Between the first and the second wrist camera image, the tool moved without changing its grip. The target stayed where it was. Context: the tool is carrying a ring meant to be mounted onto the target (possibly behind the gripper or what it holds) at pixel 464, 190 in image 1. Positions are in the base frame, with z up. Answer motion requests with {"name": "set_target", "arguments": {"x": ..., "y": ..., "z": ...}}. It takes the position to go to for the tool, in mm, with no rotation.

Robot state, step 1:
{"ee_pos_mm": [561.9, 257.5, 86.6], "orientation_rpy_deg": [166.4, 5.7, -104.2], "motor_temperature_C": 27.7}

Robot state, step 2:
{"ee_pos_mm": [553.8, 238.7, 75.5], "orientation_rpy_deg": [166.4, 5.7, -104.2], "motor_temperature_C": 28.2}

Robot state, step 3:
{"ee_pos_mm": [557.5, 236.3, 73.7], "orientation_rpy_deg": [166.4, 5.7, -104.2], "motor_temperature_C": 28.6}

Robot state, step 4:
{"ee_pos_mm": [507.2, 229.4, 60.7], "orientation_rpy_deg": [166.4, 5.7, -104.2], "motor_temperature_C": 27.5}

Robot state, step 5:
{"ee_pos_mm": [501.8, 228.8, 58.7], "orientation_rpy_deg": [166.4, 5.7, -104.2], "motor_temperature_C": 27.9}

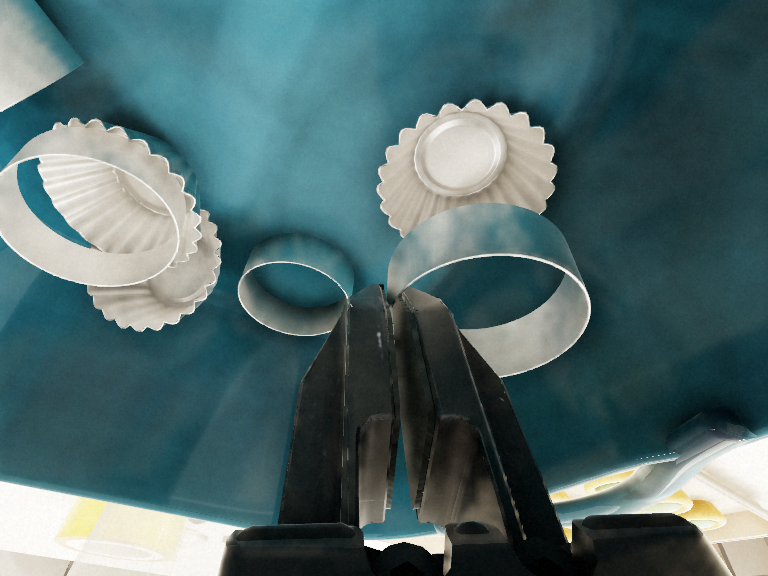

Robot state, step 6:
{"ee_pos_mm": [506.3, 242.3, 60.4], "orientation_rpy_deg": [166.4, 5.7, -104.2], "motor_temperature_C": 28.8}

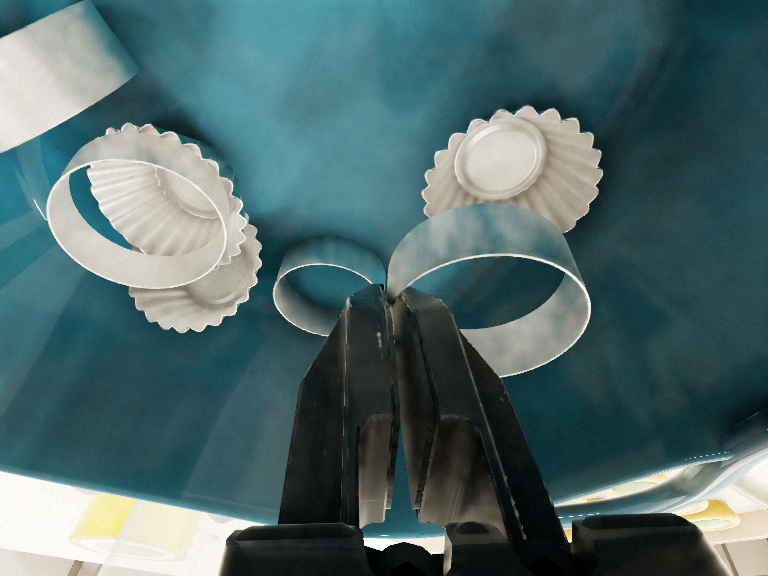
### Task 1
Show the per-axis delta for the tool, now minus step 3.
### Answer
[-51.2, 6.0, -13.3]
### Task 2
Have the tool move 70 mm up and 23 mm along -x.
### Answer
{"name": "set_target", "arguments": {"x": 483.3, "y": 242.3, "z": 130.4}}
